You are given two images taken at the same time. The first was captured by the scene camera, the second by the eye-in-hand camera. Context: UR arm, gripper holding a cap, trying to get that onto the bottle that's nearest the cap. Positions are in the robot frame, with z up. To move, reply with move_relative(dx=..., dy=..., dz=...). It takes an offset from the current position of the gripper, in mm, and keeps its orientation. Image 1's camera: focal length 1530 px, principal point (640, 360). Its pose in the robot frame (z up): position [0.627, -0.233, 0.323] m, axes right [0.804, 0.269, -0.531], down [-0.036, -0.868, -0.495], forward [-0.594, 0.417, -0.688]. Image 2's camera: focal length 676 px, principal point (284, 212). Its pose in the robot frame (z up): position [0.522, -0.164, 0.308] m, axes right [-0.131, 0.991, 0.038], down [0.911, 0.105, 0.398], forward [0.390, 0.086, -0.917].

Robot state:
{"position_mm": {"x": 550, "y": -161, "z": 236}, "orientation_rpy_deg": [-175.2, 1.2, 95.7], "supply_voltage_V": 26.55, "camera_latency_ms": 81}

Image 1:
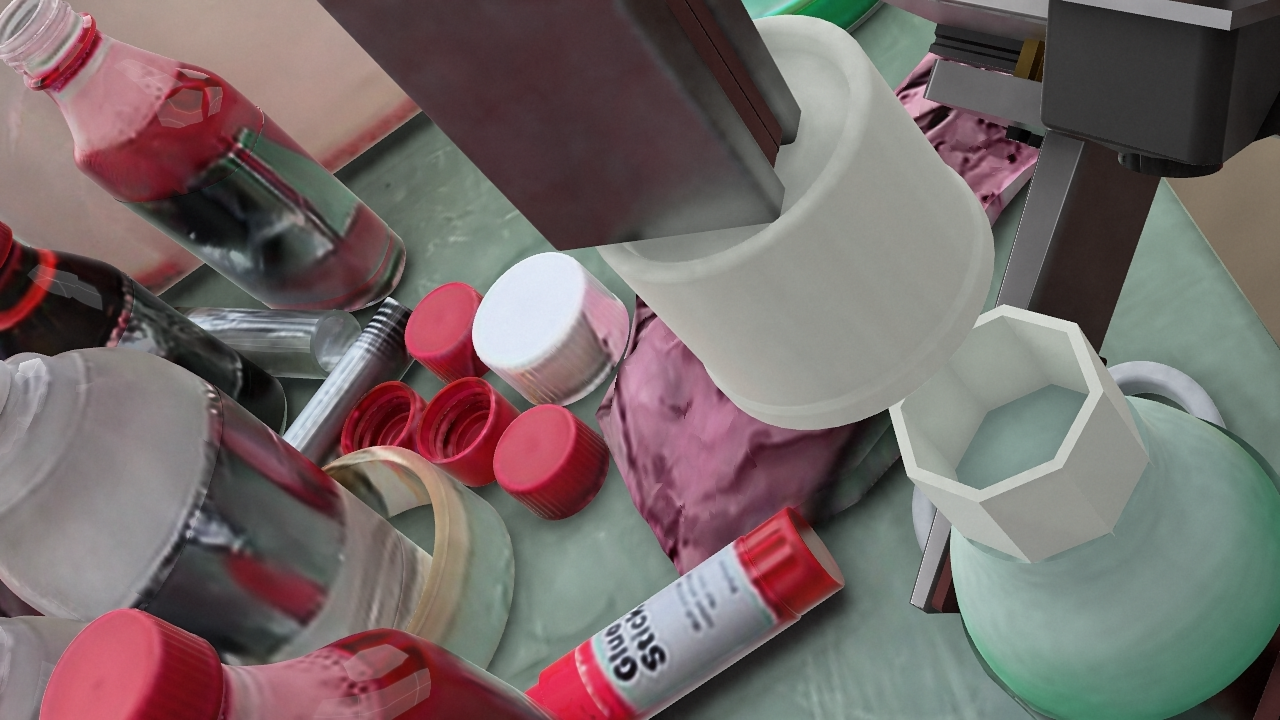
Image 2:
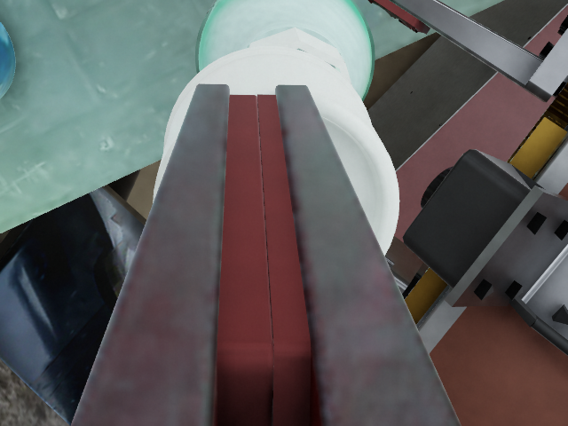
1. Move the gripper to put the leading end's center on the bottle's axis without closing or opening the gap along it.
move_relative(dx=1, dy=6, dz=0)
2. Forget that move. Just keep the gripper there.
move_relative(dx=0, dy=0, dz=0)
